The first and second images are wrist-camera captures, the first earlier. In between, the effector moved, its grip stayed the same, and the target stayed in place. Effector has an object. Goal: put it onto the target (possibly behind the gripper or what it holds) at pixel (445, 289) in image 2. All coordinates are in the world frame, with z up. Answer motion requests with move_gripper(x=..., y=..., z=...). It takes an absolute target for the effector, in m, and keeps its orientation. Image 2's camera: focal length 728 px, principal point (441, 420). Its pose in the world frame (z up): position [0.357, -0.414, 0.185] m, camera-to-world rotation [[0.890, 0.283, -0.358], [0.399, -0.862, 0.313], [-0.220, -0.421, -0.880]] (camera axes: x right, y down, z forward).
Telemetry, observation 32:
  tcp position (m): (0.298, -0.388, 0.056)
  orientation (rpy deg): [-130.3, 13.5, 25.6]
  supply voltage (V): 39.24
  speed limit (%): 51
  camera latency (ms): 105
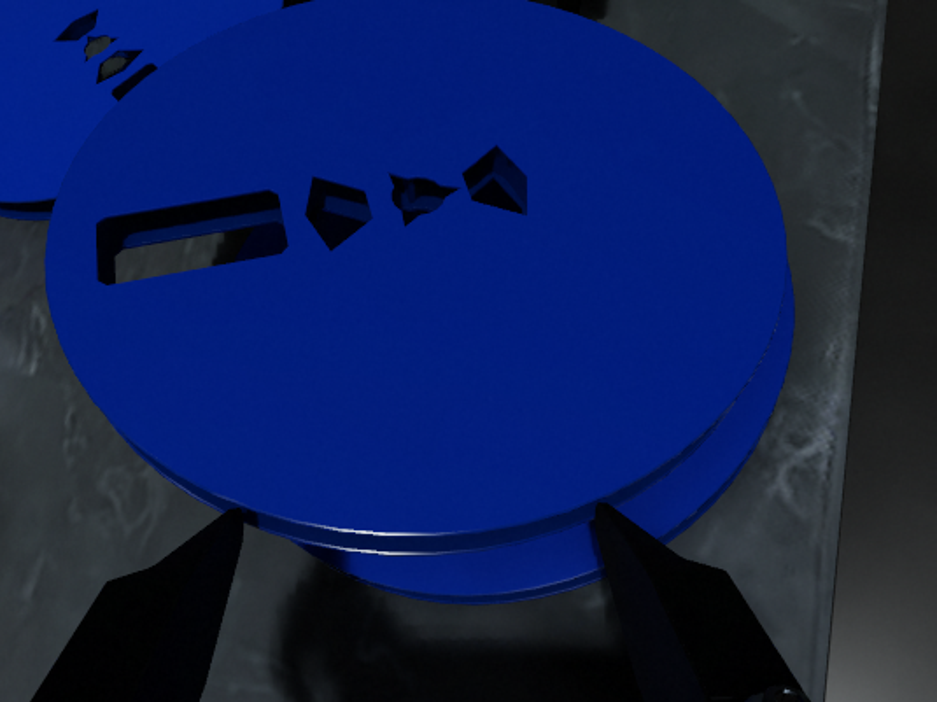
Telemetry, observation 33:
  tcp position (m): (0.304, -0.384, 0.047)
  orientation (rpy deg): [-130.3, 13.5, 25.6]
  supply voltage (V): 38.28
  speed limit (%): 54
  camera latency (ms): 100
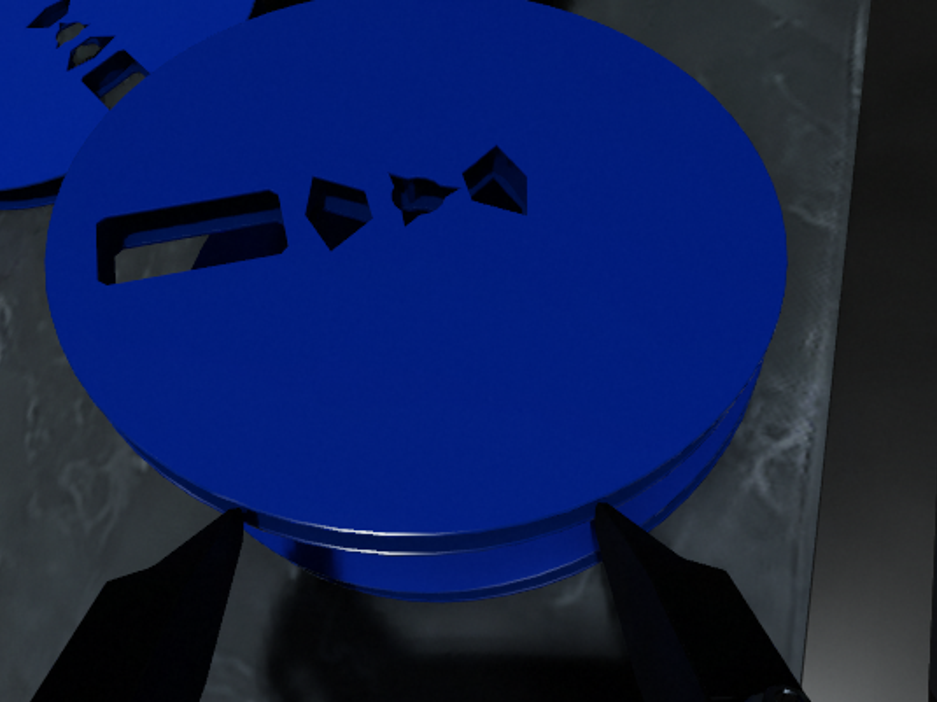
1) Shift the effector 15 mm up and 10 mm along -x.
move_gripper(x=0.294, y=-0.384, z=0.062)

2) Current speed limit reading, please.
54%

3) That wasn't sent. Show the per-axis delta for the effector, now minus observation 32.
(0.006, 0.004, -0.009)
